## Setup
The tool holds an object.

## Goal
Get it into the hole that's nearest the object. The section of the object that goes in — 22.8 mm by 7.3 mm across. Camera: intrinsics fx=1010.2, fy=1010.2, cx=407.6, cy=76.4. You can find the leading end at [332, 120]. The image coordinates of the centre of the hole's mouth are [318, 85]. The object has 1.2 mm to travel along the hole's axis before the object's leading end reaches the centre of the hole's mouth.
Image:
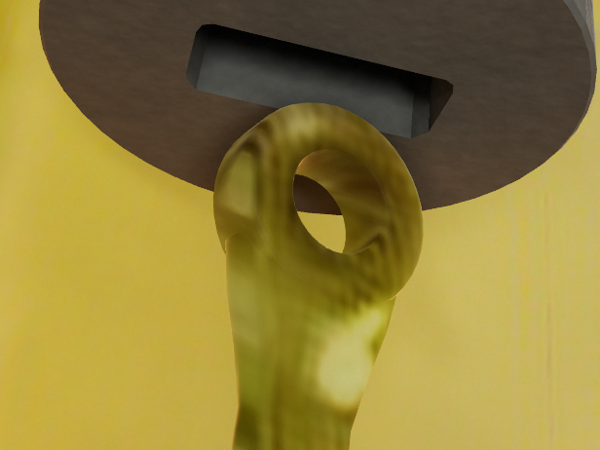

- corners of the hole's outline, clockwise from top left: [198, 20], [459, 83], [422, 141], [182, 86]
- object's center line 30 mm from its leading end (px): [300, 387]
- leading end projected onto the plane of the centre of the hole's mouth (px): [333, 111]

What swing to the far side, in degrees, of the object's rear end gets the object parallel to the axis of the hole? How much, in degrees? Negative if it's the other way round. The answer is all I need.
-1

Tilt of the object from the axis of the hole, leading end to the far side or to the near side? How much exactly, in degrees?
near side, 1°

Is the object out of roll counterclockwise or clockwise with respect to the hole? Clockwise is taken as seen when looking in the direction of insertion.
clockwise

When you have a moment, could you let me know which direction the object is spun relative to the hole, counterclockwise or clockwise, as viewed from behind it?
Clockwise

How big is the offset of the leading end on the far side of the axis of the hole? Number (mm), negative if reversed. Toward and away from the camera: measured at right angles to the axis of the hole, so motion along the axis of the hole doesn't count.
5

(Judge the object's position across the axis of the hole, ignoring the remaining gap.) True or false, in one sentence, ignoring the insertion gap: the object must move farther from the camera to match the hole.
False, it must not move farther from the camera.
